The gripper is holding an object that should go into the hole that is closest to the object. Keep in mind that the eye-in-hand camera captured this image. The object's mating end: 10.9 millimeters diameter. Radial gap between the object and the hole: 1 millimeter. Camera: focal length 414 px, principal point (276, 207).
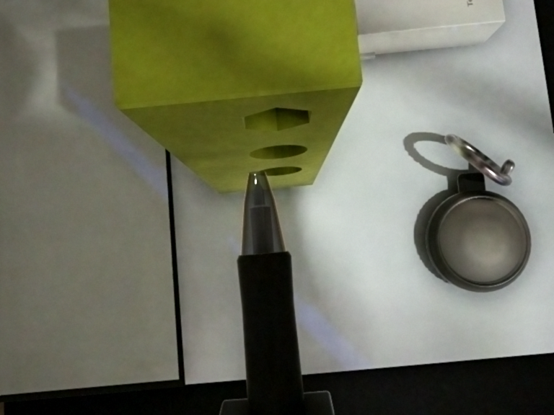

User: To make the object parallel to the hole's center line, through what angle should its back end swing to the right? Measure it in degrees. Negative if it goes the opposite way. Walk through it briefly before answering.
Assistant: Leading end at (257, 172)
30 mm back along its center line: (269, 317)
If it were straight, that would be at (270, 317)
The difference has a component of 1.0 px to the left
At about 4.91 px/mm, that's 1.0 / 4.91 = 0.2 mm
Its back end leans asin(0.2 / 30) = 0° that way
Final answer: 0

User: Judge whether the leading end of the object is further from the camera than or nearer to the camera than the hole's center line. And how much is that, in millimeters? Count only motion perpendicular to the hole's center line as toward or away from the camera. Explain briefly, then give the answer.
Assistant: Leading end at (257, 172), hole at (278, 152)
Gap along the axis ≈ 4.8 mm
Pushed straight in, it lands at (255, 150)
Its miss has a component of 4.1 px nearer to the camera
Scale that way ≈ 1.06 px/mm
Offset = 4.1 / 1.06 = 3.9 mm
Final answer: Nearer, 3.9 mm
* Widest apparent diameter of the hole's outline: 59 px
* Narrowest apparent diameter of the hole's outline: 13 px
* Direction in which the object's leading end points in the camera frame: [-0.09, -0.99, 0.09]
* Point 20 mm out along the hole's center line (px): (287, 242)
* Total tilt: 1°
